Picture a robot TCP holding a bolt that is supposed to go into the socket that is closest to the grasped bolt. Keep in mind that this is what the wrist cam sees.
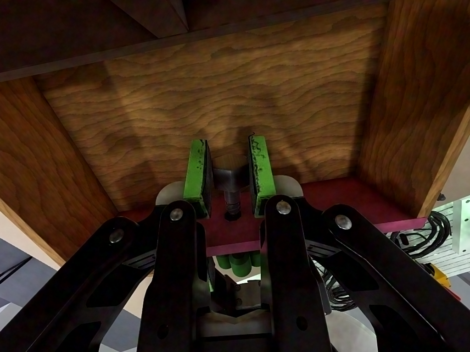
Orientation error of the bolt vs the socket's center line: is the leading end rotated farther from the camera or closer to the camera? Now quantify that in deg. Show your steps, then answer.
If it were straight, the bolt would be seen about 50° from end-on
It's seen about 49° from end-on
Its back end leans 50 - 49 = 1° closer to the camera, so its leading end points farther from the camera
So: 1° farther
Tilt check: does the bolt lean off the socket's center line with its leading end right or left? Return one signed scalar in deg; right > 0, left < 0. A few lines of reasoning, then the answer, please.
Leading end at (233, 212)
30 mm back along its center line: (230, 172)
If it were straight, that would be at (224, 172)
The difference has a component of 5.7 px right
At about 1.76 px/mm, that's 5.7 / 1.76 = 3.2 mm
Its back end leans asin(3.2 / 30) = 6° that way, so its leading end points left
So: -6
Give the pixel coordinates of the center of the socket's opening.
(232, 214)
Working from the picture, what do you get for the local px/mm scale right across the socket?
1.5
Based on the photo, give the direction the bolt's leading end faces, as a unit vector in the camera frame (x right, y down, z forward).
[0.06, 0.87, 0.48]
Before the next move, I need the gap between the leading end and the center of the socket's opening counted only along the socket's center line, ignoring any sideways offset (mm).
2.4
